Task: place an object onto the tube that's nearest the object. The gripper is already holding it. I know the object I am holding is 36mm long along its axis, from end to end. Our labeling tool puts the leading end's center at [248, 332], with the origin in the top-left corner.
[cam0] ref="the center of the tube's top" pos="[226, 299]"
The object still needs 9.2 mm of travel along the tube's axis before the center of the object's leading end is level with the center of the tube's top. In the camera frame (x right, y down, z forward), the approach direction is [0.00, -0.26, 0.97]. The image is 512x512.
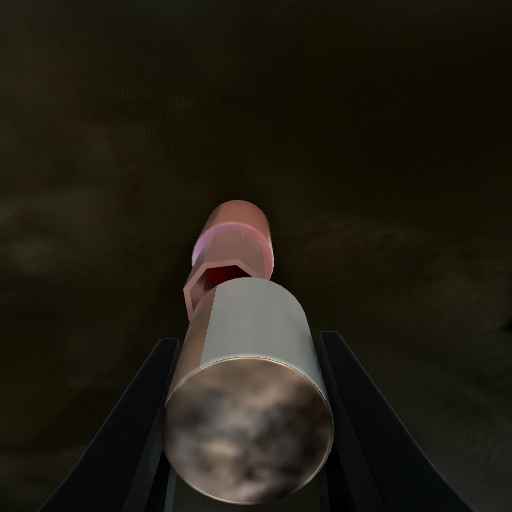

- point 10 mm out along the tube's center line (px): [224, 316]
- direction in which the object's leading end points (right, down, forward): [-0.01, -0.27, 0.96]
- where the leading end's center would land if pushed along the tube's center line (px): [249, 316]
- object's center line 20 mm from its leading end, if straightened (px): [247, 378]
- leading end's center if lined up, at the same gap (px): [224, 314]
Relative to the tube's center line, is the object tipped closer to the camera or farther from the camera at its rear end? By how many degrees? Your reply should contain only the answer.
1° farther
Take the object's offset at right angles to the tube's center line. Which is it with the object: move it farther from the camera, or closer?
Move it closer to the camera, 3.6 mm.
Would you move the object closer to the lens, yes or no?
Yes
